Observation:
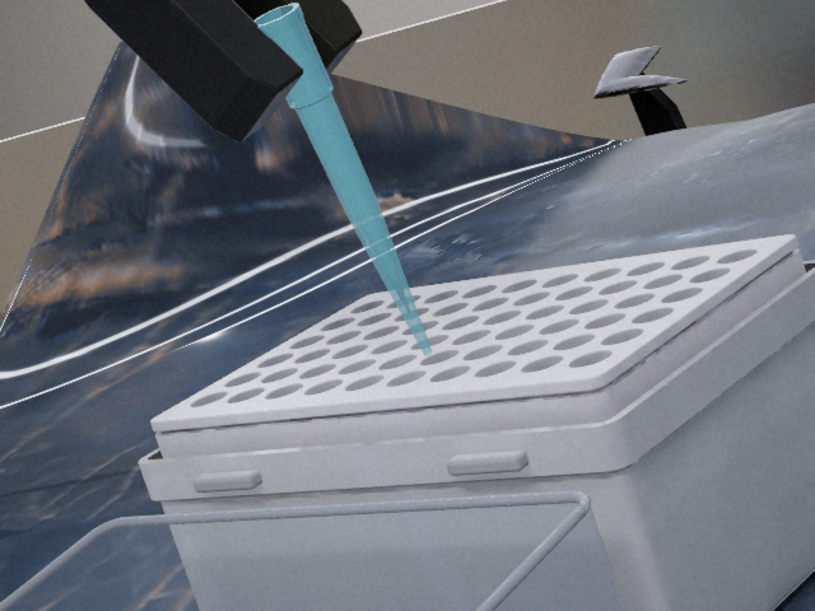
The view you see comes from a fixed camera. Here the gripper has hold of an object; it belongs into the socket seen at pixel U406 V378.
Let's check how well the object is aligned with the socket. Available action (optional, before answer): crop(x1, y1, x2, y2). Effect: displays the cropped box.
crop(280, 210, 520, 450)
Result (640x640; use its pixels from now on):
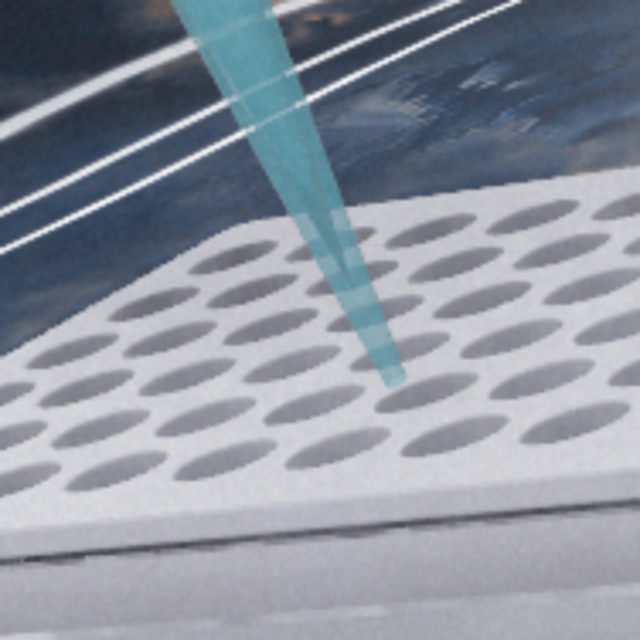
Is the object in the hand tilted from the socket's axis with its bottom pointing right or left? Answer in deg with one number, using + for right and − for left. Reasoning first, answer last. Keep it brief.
Bottom at (396, 382)
20 mm back along its center line: (283, 133)
If it were straight, that would be at (308, 111)
The difference has a component of 31.0 px left
At about 14.75 px/mm, that's 31.0 / 14.75 = 2.1 mm
Its rear end leans asin(2.1 / 20) = 6° that way, so its bottom points right
Final answer: +6
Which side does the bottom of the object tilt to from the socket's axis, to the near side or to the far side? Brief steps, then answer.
If it were straight, the object would be seen about 77° from end-on
It's seen about 68° from end-on
Its rear end leans 77 - 68 = 9° to the near side, so its bottom points to the far side
Final answer: Far side
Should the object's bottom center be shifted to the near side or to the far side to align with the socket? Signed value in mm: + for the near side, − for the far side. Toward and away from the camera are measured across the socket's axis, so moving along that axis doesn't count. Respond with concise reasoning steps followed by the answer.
Bottom at (396, 382), socket at (337, 447)
Gap along the axis ≈ 3.4 mm
Pushed straight in, it lands at (411, 427)
Its miss has a component of 3.7 px to the near side
Scale that way ≈ 3.38 px/mm
Offset = 3.7 / 3.38 = 1.1 mm
Final answer: -1.1
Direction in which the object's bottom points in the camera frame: [0.39, 0.85, 0.35]
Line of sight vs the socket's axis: 77 degrees
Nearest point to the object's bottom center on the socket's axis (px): (322, 402)
